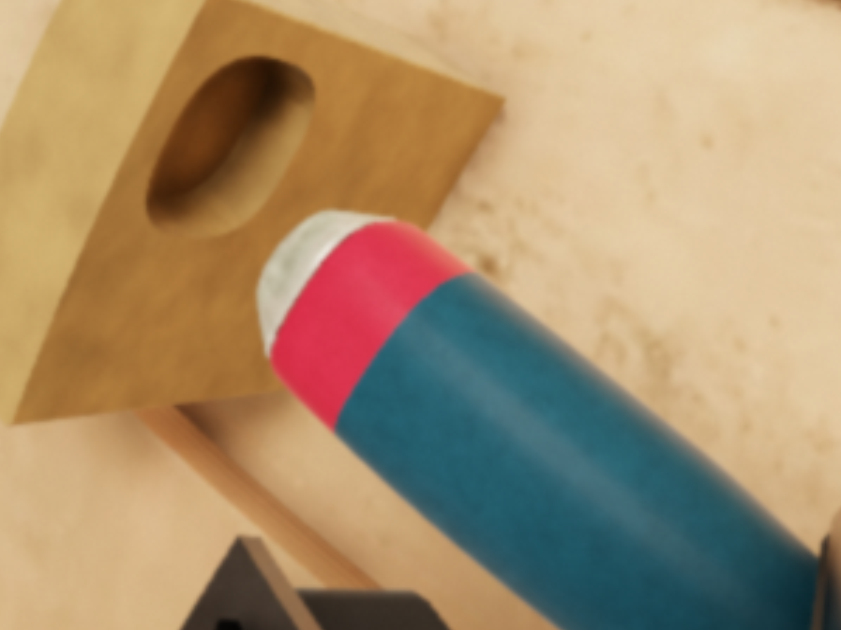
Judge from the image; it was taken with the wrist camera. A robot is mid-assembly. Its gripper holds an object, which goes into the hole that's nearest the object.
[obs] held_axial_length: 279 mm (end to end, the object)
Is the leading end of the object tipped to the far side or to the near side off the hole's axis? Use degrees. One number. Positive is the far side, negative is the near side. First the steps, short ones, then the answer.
If it were straight, the object would be seen about 59° from end-on
It's seen about 68° from end-on
Its back end leans 68 - 59 = 9° to the far side, so its leading end points to the near side
Answer: -9
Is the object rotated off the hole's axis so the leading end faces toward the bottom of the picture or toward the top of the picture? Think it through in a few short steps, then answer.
Leading end at (294, 253)
50 mm back along its center line: (537, 462)
If it were straight, that would be at (536, 449)
The difference has a component of 11.5 px toward the bottom of the picture
At about 6.92 px/mm, that's 11.5 / 6.92 = 1.7 mm
Its back end leans asin(1.7 / 50) = 2° that way, so its leading end points toward the top of the picture
Answer: Up
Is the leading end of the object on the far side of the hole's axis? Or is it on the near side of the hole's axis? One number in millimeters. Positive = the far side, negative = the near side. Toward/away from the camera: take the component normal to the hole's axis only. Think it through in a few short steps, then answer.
Leading end at (294, 253), hole at (233, 150)
Gap along the axis ≈ 23.4 mm
Pushed straight in, it lands at (203, 175)
Its miss has a component of 7.4 px to the near side
Scale that way ≈ 3.51 px/mm
Offset = 7.4 / 3.51 = 2.1 mm
Answer: -2.1
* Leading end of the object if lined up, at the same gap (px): (324, 225)
